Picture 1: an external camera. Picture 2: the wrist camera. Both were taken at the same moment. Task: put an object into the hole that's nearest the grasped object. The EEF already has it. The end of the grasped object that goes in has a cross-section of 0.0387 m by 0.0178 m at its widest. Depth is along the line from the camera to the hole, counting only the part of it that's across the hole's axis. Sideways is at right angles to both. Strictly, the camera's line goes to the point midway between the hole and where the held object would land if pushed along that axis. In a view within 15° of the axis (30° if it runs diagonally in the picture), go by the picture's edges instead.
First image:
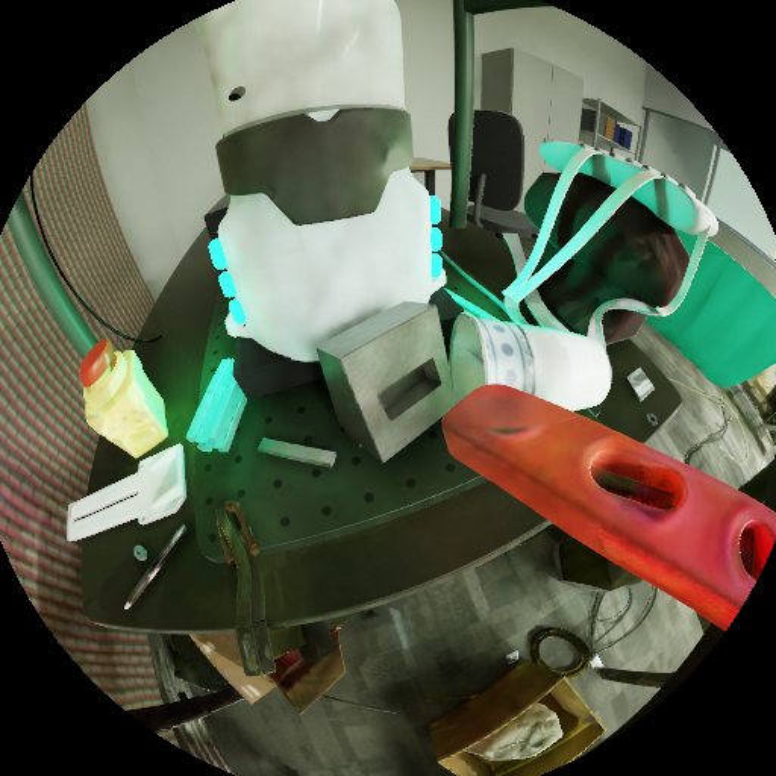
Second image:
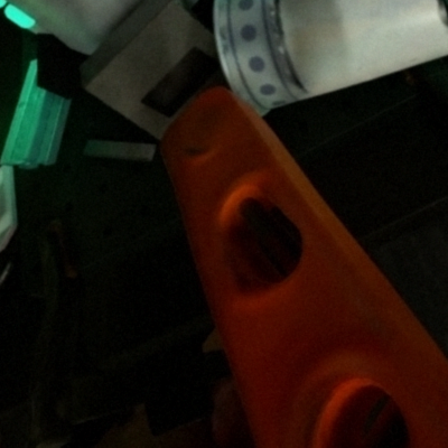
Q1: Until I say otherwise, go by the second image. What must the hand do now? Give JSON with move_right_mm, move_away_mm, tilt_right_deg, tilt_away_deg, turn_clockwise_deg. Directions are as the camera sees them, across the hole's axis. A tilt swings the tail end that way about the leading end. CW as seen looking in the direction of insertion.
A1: {"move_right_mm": -0.3, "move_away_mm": 0.5, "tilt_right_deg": 1, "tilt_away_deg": -1, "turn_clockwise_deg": -2}
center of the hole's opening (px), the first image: (412, 388)
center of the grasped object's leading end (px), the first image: (464, 412)
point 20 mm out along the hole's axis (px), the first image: (439, 402)
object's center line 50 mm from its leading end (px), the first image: (567, 466)
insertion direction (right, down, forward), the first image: [-0.59, -0.30, 0.75]
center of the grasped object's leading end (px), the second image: (201, 115)
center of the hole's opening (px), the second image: (181, 82)
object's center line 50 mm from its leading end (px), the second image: (240, 190)
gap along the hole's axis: 34.9 mm
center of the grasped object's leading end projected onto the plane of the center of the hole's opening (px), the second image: (181, 81)
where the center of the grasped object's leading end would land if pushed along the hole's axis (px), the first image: (412, 387)
